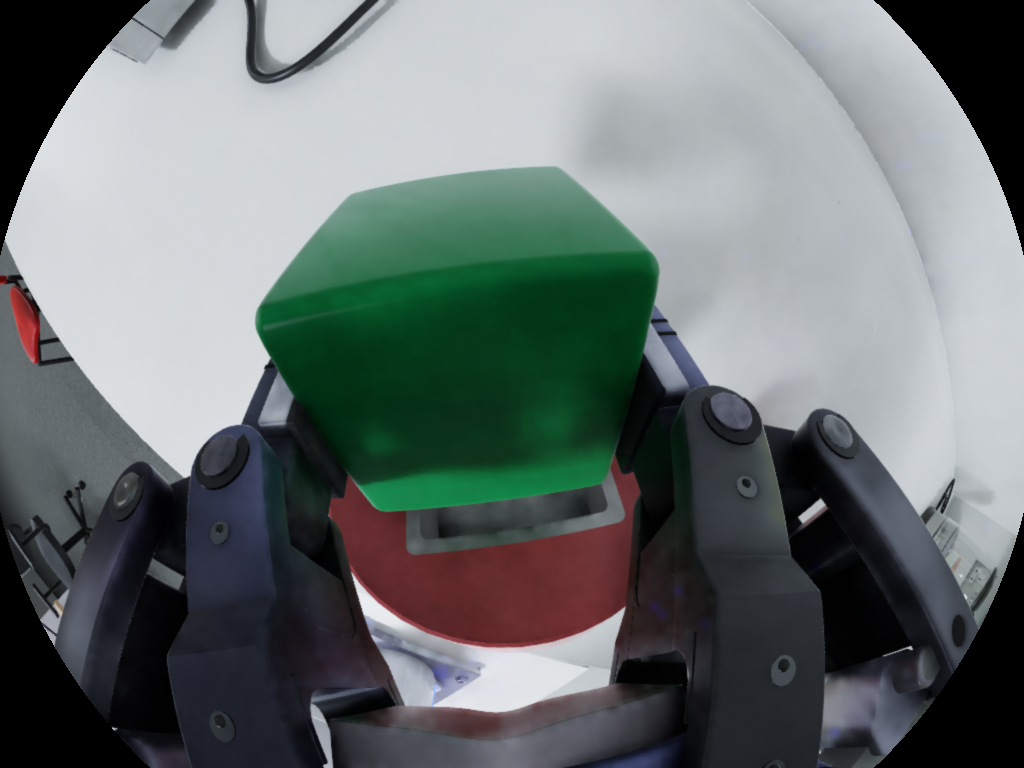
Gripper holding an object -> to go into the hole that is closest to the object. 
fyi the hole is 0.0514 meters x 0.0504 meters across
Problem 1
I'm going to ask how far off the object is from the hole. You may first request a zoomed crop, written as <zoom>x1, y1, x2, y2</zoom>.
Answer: <zoom>140, 90, 680, 630</zoom>
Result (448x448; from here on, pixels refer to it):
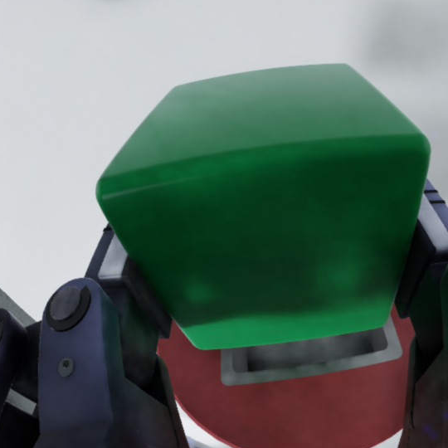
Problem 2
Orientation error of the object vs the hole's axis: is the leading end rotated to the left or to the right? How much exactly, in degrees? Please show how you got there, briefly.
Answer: Leading end at (283, 267)
50 mm back along its center line: (256, 97)
If it were straight, that would be at (254, 97)
The difference has a component of 2.4 px to the right
At about 5.21 px/mm, that's 2.4 / 5.21 = 0.5 mm
Its tail end leans asin(0.5 / 50) = 1° that way, so its leading end points to the left
Answer: Left, 1°
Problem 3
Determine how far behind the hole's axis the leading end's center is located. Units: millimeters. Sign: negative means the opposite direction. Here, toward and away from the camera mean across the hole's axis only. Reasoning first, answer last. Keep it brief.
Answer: Leading end at (283, 267), hole at (301, 297)
Gap along the axis ≈ 21.3 mm
Pushed straight in, it lands at (291, 306)
Its miss has a component of 7.3 px toward the viewer
Scale that way ≈ 2.35 px/mm
Offset = 7.3 / 2.35 = 3.1 mm
Answer: -3.1
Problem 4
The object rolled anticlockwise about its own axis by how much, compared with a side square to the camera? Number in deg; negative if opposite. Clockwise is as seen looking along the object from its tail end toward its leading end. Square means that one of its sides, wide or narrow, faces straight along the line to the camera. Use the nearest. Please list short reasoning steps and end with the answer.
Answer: Across its leading end, its midline runs from (203, 276) to (365, 256)
Square to the camera, that would run from (203, 280) to (363, 252)
So it's rolled about 4° clockwise
Answer: -4
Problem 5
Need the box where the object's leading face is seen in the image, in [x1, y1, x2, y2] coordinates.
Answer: [196, 205, 388, 352]
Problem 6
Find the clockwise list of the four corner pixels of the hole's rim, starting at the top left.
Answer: (233, 254), (353, 237), (390, 349), (232, 373)
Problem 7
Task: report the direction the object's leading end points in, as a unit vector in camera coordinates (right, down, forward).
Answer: [0.05, 0.70, 0.71]
